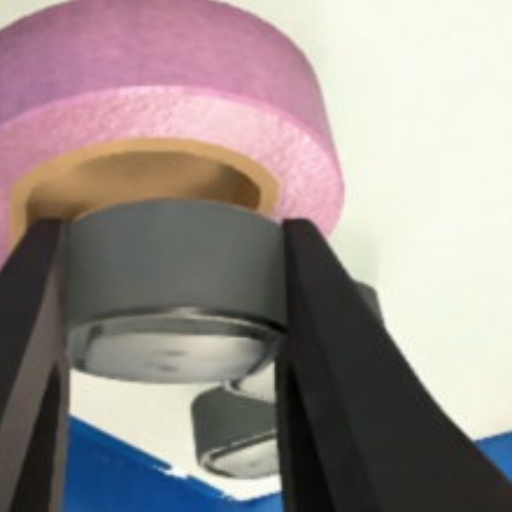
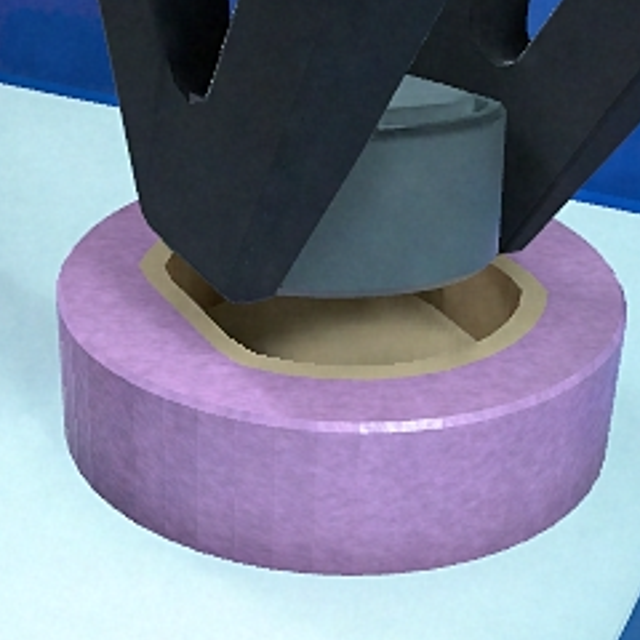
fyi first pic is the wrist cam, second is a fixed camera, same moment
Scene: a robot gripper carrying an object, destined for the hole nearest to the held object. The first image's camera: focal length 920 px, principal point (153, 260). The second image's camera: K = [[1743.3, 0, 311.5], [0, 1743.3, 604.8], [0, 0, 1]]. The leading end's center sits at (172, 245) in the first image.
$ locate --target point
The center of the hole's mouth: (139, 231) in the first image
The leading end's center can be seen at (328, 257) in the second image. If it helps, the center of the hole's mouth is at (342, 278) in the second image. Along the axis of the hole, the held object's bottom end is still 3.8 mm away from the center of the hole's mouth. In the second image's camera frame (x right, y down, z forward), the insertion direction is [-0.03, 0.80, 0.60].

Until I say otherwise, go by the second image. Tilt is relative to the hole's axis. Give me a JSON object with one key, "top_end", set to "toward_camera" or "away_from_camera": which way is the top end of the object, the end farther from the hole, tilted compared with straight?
{"top_end": "away_from_camera"}

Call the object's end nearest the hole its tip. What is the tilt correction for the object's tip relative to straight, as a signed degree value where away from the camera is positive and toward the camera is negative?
+11°

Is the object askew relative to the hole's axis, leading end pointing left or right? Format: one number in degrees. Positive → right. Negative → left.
+2

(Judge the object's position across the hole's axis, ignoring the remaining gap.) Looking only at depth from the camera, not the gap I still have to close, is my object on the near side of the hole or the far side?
It's on the near side.
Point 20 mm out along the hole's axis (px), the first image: (155, 385)
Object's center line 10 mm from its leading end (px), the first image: (172, 328)
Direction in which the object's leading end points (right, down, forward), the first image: [0.01, -0.93, 0.37]
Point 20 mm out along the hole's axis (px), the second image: (353, 48)
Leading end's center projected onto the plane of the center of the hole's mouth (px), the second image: (326, 299)
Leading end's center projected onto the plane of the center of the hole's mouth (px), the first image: (169, 217)
